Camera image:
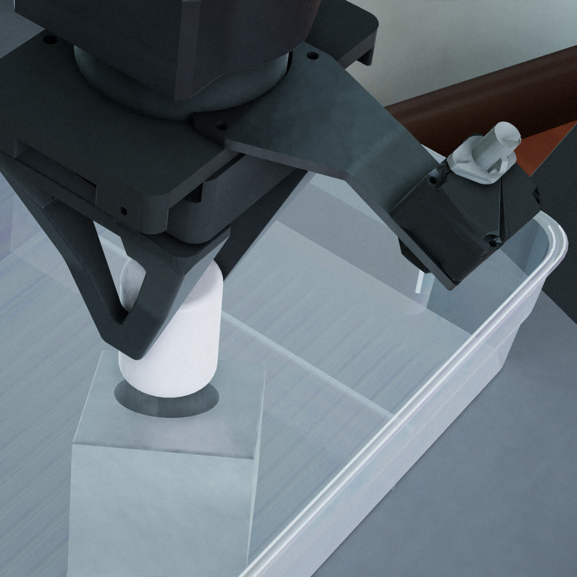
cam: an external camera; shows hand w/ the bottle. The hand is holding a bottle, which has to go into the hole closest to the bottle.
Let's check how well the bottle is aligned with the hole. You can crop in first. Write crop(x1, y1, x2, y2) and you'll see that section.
crop(90, 280, 280, 470)
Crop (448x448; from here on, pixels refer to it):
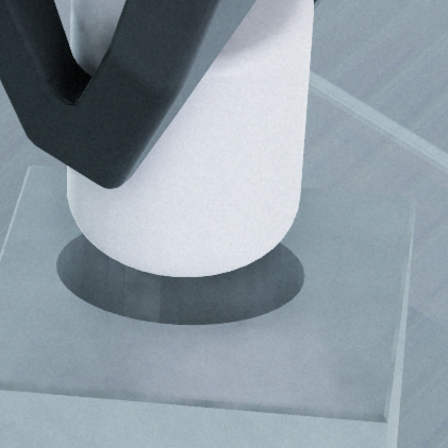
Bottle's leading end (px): (183, 200)
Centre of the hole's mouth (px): (180, 269)
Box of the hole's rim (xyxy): [56, 216, 304, 325]
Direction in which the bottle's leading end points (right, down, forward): [-0.08, 0.73, 0.68]
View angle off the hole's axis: 64°
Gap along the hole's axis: 10.0 mm
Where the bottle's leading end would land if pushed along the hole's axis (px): (179, 268)
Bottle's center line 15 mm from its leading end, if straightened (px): (189, 95)
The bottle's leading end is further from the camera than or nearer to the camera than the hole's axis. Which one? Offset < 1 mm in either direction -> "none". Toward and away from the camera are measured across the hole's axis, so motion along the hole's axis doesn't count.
none
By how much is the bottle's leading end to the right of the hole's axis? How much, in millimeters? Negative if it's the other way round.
-0.2
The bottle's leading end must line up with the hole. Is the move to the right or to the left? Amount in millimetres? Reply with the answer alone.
Right, 0.2 mm
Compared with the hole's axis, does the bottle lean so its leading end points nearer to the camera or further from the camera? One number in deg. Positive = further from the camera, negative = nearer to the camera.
+20
